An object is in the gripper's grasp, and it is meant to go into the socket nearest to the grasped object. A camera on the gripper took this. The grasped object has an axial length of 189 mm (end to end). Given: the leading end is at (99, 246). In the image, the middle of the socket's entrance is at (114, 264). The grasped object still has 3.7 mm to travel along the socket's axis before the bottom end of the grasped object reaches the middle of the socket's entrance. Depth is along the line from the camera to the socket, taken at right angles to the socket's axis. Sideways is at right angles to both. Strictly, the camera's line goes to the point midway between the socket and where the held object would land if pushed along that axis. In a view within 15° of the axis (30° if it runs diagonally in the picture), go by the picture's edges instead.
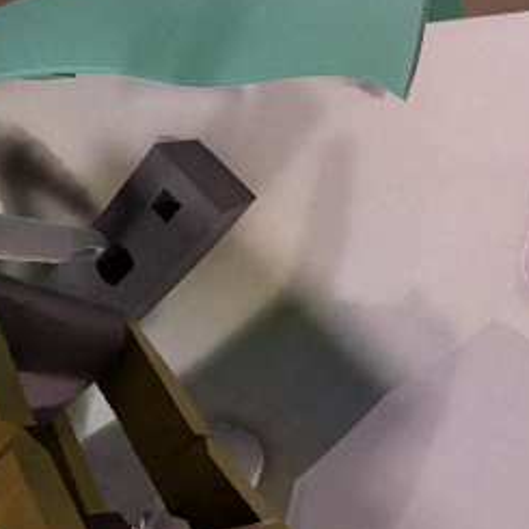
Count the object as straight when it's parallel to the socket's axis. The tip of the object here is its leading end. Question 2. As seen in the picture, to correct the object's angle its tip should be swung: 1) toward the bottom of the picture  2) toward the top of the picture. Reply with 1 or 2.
2
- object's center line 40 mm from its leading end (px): (27, 239)
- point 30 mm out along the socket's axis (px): (64, 283)
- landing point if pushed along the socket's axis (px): (105, 244)
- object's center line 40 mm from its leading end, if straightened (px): (27, 268)
